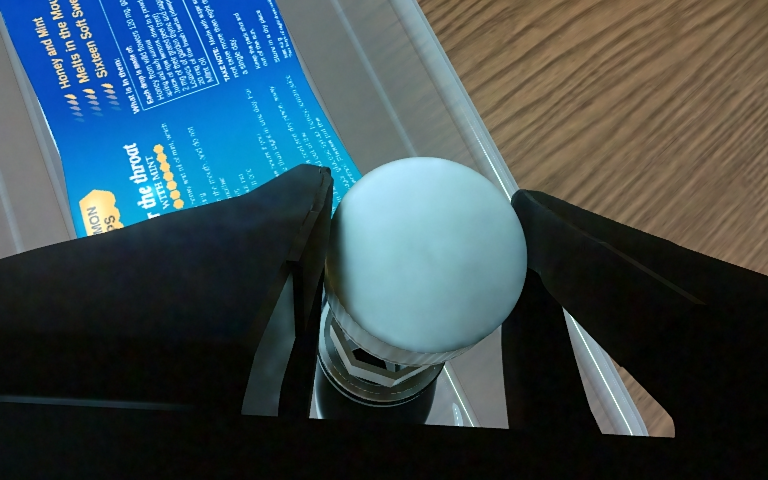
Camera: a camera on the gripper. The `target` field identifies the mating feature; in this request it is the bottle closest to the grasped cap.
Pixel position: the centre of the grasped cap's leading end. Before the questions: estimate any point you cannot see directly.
[414, 274]

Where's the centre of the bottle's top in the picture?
[390, 319]

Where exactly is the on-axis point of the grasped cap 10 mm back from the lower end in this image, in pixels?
[423, 259]

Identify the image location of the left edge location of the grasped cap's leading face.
[323, 272]

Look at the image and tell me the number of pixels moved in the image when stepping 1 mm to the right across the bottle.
4.9

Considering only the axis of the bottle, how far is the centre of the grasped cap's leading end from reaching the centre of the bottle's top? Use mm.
Hard to tell when looking along the axis: about 21 to 35 mm. A look from the side would help.

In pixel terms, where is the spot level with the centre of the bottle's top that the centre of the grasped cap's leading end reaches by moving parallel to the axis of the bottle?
[396, 314]

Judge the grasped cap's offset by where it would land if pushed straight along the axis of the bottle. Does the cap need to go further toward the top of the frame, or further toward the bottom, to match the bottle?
Further toward the bottom

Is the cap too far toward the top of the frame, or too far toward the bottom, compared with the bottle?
Too far toward the top

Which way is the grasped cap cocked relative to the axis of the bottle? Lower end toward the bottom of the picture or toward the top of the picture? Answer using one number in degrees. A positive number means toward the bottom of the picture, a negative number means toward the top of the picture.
-3.1

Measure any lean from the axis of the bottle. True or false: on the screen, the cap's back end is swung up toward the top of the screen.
False
